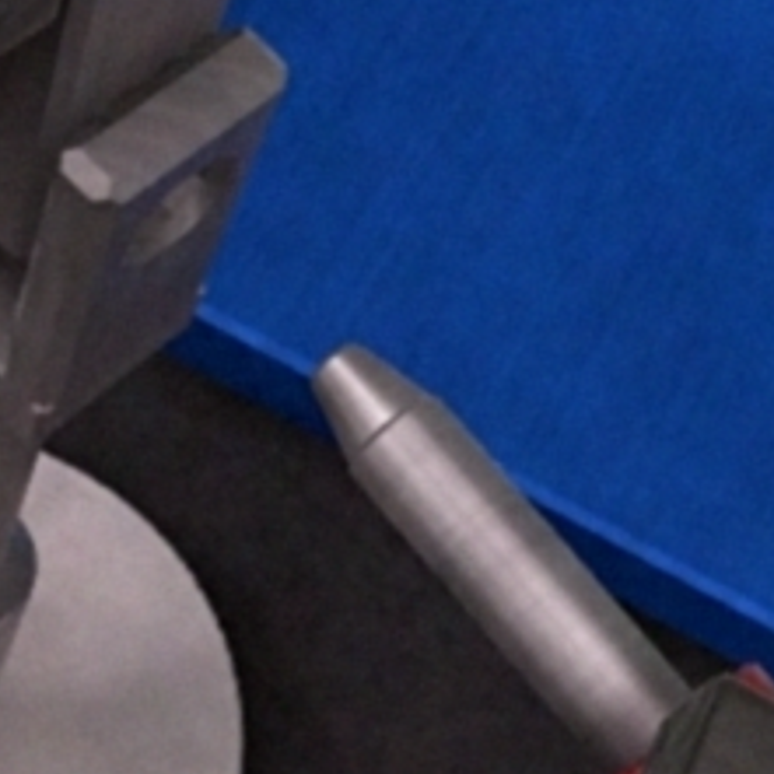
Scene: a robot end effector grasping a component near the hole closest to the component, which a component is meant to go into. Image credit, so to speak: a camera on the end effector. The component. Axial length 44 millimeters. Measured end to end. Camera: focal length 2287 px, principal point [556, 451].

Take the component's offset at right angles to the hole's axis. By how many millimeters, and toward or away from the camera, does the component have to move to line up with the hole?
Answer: 6.7 mm away from the camera.

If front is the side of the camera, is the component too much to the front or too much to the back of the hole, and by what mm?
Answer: Too much to the front, 6.7 mm.

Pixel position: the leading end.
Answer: [330, 360]

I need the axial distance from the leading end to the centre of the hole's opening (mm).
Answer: 11.2

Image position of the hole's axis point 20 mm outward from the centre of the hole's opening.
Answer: [477, 514]

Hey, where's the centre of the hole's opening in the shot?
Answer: [178, 209]

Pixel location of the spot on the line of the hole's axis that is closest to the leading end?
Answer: [344, 379]

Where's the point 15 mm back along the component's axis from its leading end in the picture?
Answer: [555, 621]

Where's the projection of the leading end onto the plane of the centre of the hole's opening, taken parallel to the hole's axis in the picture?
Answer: [153, 179]

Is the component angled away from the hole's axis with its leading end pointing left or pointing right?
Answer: Right
